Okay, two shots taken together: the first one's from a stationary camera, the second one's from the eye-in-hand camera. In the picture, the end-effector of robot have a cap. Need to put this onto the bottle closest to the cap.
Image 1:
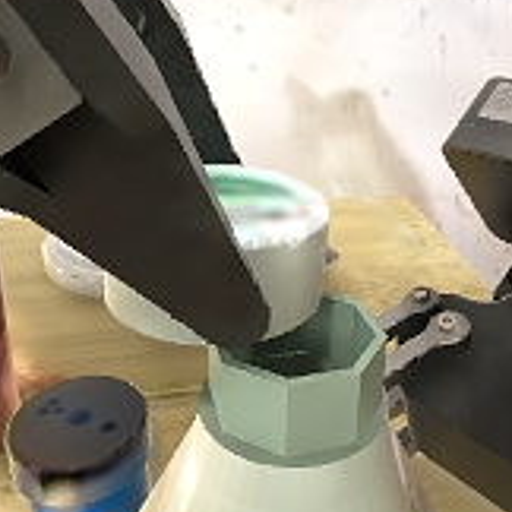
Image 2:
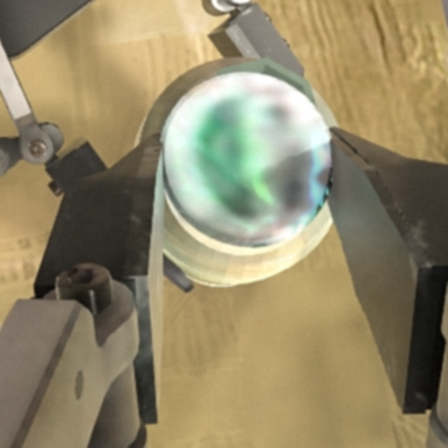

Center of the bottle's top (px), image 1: (297, 329)
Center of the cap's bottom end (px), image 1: (215, 290)
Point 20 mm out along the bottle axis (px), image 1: (300, 197)
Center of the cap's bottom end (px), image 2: (242, 174)
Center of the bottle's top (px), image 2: (258, 118)
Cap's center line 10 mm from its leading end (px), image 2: (246, 162)
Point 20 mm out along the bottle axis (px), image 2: (272, 91)
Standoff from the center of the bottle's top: 4 mm
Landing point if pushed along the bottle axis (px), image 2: (240, 177)
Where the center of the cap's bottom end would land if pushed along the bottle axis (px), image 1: (215, 315)
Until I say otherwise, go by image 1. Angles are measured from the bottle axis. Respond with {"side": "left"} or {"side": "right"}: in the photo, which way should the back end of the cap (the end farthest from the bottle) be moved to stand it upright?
{"side": "left"}
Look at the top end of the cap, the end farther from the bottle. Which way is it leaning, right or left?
Right
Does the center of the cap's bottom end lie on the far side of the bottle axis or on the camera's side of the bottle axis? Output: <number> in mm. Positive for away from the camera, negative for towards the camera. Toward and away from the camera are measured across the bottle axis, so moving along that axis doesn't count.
4
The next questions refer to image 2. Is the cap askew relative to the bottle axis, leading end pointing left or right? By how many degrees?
Right, 1°
